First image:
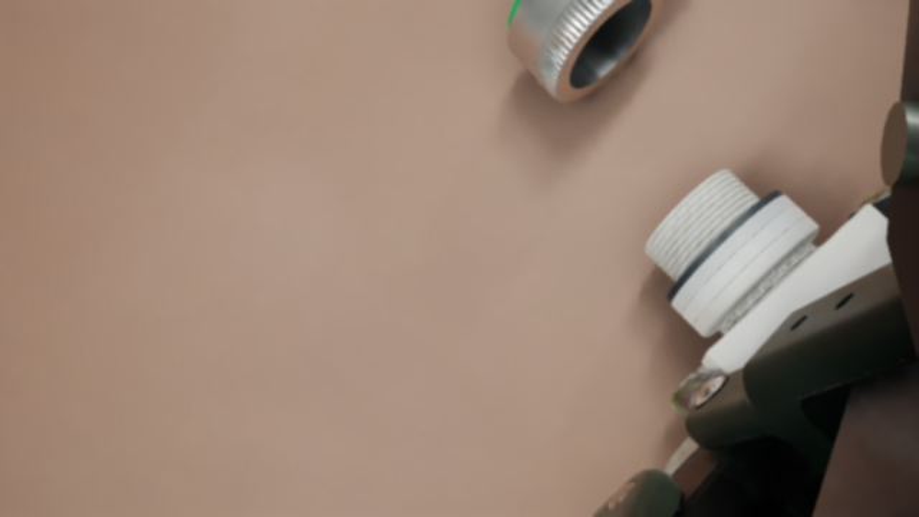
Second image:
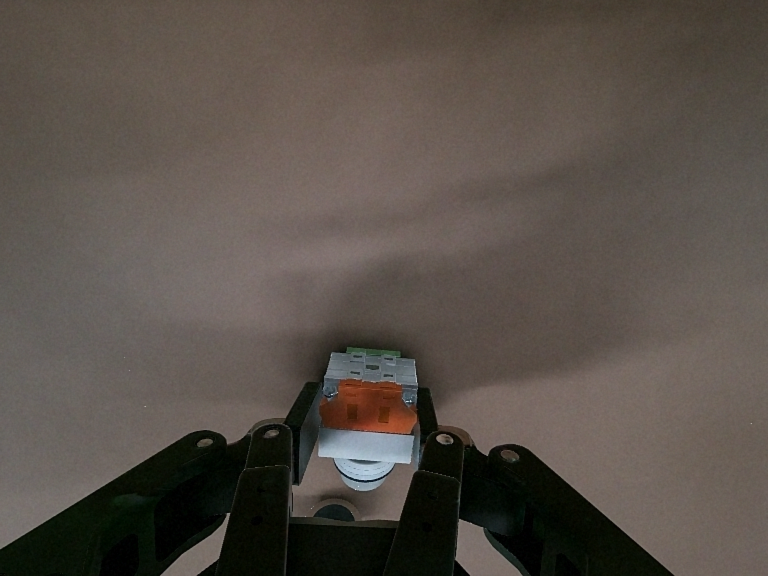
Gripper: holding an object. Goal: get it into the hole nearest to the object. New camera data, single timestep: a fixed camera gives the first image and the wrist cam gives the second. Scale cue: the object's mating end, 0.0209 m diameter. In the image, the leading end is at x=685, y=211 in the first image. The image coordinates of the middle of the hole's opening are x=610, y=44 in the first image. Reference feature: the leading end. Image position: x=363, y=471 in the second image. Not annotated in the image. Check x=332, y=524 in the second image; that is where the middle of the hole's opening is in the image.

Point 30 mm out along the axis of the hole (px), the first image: x=728, y=149
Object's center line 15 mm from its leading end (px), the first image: x=747, y=269
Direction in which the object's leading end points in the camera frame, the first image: [-0.65, -0.70, 0.29]
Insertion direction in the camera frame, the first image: [-0.66, -0.69, 0.30]
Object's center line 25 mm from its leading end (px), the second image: x=367, y=427
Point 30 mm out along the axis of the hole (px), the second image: x=334, y=478
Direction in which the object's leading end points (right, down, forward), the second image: [-0.08, 0.93, 0.36]
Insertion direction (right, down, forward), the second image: [-0.07, 0.93, 0.36]
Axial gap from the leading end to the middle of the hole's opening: 32 mm
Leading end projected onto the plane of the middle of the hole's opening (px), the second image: x=359, y=521
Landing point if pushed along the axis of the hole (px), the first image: x=562, y=95
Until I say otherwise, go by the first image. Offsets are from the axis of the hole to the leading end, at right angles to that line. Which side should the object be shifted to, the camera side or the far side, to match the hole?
The far side, 1 mm.
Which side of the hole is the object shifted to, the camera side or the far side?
The camera side, 1 mm.
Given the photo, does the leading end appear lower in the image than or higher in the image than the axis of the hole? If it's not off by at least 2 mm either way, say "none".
Lower
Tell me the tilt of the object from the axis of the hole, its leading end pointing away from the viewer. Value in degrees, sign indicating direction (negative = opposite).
0
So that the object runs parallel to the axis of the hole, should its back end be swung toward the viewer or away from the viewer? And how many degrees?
0°
